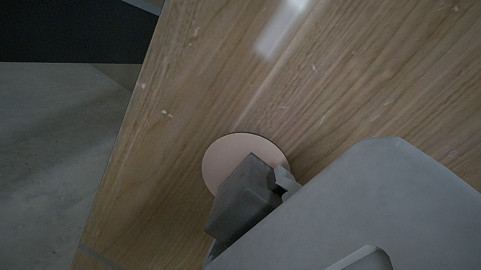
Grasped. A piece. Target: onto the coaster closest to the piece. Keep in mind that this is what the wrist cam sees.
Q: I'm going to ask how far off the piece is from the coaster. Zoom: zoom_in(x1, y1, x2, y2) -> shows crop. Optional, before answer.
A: zoom_in(170, 70, 370, 270)
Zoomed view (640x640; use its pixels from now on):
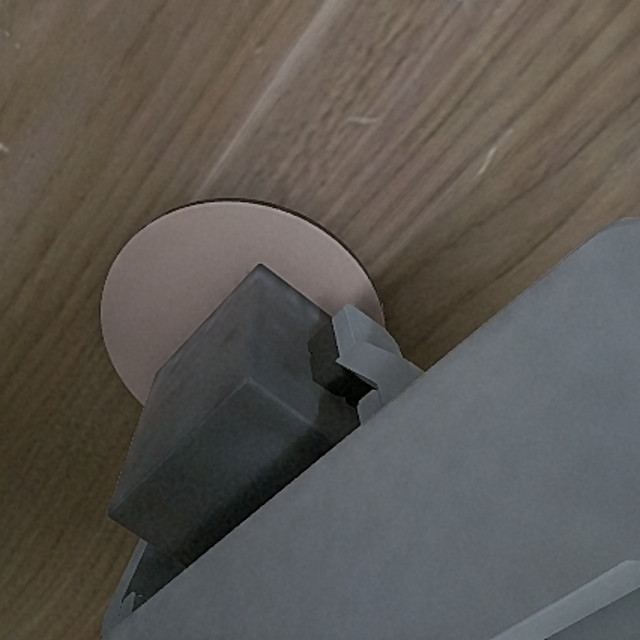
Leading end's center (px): [274, 370]
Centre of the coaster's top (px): [236, 338]
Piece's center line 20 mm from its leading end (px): [273, 415]
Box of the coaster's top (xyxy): [100, 202, 387, 452]
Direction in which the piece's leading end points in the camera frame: [0.10, -0.36, 0.93]
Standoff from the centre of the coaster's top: 16.1 mm
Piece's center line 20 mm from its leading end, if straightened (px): [266, 414]
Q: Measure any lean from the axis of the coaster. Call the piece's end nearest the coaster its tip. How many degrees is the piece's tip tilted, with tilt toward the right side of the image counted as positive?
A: -5°
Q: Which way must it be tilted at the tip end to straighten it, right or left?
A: right
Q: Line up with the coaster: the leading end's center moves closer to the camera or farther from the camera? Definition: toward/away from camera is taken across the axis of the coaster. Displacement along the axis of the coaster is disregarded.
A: Farther
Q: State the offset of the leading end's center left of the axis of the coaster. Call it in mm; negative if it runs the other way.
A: -14.3
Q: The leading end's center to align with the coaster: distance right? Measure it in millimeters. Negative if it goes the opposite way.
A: -14.3
